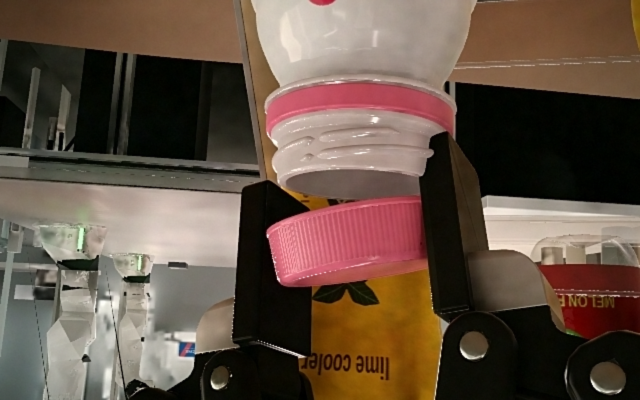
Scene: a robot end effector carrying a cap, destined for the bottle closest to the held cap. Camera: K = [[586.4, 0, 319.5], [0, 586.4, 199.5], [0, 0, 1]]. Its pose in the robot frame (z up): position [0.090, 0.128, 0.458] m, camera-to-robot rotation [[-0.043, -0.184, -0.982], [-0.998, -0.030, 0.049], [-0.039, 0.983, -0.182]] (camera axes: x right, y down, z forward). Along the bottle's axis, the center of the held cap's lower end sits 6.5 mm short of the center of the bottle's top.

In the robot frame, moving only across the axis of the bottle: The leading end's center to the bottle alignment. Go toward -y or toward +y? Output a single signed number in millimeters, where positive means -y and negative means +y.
-0.6
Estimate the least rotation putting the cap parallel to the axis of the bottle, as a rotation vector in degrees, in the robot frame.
[-11, -2, 0]
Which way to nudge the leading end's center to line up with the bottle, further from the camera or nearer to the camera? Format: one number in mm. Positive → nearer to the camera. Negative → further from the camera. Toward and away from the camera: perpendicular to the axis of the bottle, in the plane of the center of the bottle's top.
4.7
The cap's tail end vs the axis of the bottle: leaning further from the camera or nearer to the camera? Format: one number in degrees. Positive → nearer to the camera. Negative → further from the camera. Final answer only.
1
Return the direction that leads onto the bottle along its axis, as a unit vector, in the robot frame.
[0.00, 0.00, -1.00]
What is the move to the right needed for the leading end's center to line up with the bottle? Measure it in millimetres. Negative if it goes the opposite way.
-0.6
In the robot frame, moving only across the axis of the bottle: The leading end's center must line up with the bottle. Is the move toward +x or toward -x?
+x
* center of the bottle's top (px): (357, 186)
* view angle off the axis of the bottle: 78 deg
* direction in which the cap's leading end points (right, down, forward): [-0.14, -0.97, 0.22]
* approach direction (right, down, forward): [0.04, -0.98, 0.18]
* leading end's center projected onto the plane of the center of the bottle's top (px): (359, 190)
